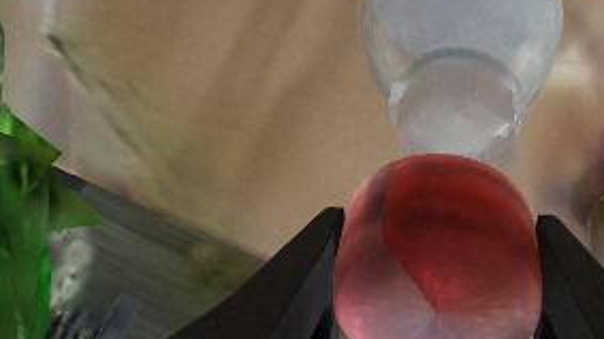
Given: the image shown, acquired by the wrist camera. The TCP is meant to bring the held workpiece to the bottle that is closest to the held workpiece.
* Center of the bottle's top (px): (456, 145)
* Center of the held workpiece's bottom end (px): (440, 232)
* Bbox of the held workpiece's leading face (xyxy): [345, 153, 535, 302]
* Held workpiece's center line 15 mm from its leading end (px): (438, 301)
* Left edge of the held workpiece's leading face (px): (343, 230)
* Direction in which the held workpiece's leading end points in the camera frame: [0.02, -0.48, 0.88]
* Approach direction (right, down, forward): [0.03, -0.49, 0.87]
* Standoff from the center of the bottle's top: 33.7 mm
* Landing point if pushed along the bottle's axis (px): (444, 122)
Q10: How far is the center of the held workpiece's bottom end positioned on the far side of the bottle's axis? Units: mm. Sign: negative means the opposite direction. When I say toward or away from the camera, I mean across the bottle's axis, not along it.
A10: -6.0
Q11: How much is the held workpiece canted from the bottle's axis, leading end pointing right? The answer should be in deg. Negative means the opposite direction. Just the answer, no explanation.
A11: -1
